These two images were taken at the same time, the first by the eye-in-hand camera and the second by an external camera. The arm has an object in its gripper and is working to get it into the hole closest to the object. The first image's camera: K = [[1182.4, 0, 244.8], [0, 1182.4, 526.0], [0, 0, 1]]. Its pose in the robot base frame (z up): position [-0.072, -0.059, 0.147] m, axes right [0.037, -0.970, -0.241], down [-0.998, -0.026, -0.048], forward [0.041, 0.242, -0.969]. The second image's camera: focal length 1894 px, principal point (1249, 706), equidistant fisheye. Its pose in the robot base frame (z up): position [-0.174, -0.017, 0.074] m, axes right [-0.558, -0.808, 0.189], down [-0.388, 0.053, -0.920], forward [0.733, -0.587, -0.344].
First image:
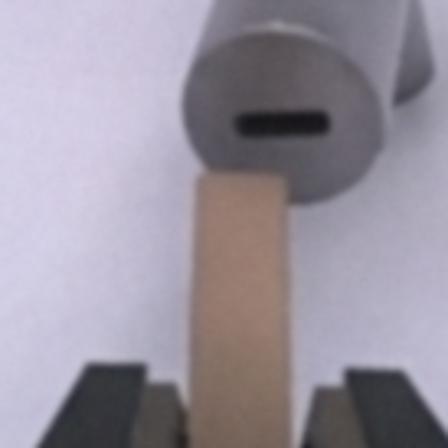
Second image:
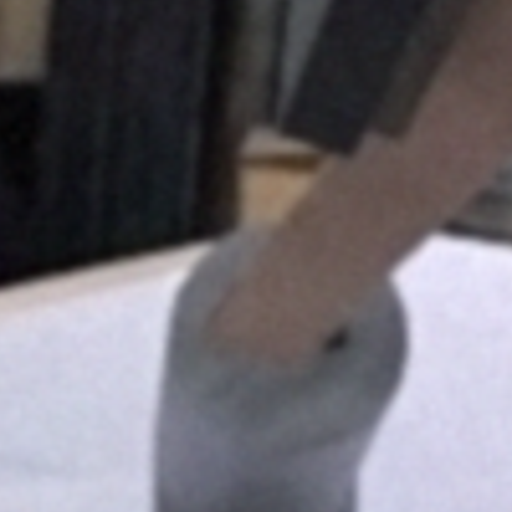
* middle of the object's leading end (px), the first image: (241, 178)
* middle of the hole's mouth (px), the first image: (281, 124)
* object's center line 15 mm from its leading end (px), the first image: (240, 295)
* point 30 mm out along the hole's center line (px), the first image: (221, 362)
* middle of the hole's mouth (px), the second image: (290, 333)
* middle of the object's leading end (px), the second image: (249, 349)
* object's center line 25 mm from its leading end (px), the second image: (353, 229)
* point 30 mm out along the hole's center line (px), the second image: (349, 158)
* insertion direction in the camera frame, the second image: [-0.56, 0.18, 0.81]
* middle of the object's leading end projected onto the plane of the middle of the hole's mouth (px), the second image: (244, 368)
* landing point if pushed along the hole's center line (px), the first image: (248, 151)

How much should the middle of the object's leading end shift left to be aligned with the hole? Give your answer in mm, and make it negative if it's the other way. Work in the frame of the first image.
-2.3

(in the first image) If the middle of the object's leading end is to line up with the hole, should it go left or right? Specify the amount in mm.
2.3 mm right

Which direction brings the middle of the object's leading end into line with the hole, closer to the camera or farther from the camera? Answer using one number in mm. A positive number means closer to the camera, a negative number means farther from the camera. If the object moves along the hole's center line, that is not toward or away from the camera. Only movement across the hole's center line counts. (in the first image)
3.9

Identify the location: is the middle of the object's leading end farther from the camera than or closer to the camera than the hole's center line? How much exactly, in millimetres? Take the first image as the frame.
3.9 mm farther

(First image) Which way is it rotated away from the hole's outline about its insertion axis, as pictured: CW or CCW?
CW

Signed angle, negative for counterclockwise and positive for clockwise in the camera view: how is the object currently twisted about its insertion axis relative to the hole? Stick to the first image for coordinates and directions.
13°

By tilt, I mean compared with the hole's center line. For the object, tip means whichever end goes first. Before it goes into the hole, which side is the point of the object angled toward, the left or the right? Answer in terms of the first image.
It's angled toward the left.

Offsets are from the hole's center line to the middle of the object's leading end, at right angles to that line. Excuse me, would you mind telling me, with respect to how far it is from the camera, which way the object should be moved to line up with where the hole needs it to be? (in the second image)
Farther from the camera

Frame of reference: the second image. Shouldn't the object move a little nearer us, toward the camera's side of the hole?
No
